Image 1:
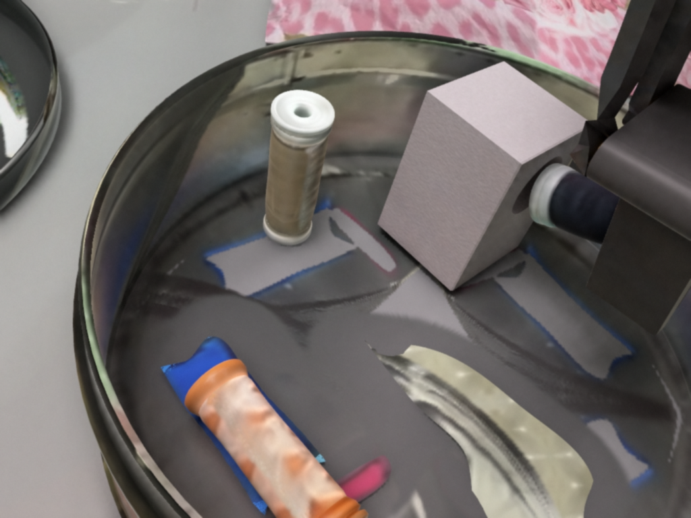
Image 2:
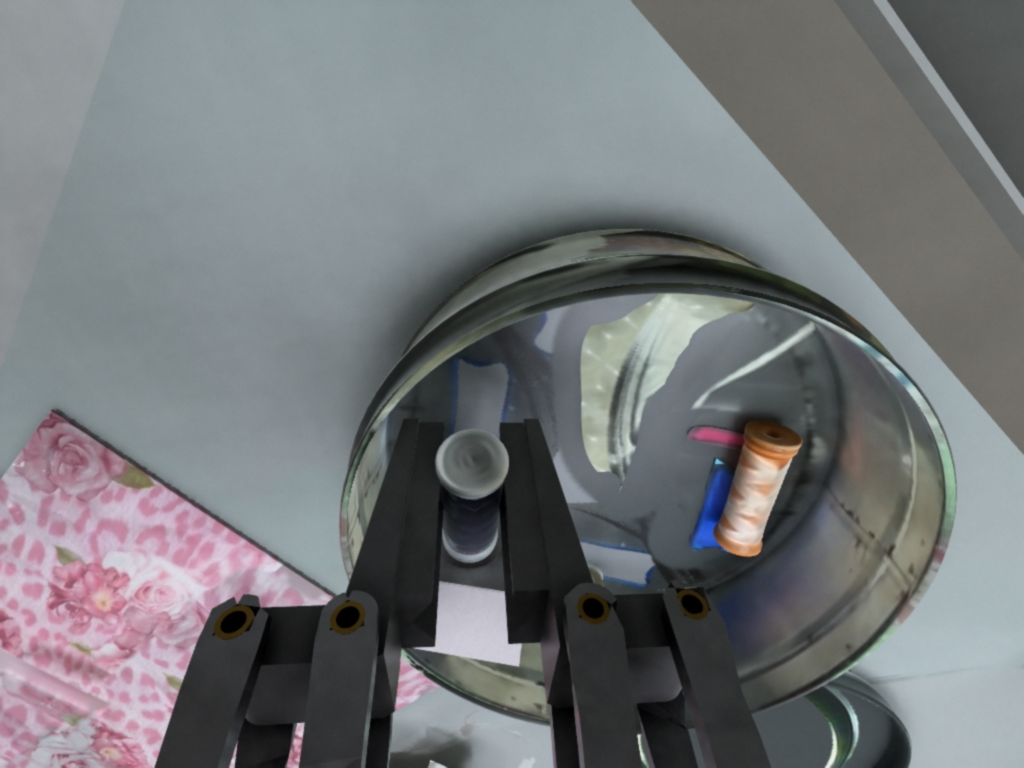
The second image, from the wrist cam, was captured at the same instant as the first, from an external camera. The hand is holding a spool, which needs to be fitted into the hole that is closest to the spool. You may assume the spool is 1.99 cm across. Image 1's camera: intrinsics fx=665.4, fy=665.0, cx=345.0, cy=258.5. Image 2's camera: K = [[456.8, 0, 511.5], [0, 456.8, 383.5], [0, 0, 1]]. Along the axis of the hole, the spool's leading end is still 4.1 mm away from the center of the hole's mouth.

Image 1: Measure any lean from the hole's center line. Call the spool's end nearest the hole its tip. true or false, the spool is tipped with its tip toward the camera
false
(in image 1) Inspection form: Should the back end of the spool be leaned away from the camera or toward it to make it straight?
The back end should be leaned 20° away from the camera.
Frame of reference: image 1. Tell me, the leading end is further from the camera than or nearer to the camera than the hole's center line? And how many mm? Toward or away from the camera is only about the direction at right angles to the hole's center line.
0.1 mm nearer
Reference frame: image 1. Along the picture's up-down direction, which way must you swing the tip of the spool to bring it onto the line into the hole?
Upward
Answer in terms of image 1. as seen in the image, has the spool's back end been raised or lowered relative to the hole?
it's been raised.
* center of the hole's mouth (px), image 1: (537, 185)
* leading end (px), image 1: (547, 193)
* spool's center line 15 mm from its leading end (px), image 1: (588, 206)
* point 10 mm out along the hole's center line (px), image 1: (561, 204)
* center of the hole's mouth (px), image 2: (470, 543)
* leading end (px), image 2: (470, 535)
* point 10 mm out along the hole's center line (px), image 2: (470, 522)
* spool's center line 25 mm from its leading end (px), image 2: (470, 508)
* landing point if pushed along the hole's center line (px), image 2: (470, 543)
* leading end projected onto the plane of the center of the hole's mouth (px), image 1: (537, 185)
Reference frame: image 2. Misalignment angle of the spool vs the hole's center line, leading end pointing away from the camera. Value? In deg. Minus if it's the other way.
26
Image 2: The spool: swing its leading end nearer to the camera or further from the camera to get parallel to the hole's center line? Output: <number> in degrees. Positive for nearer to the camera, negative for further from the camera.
26
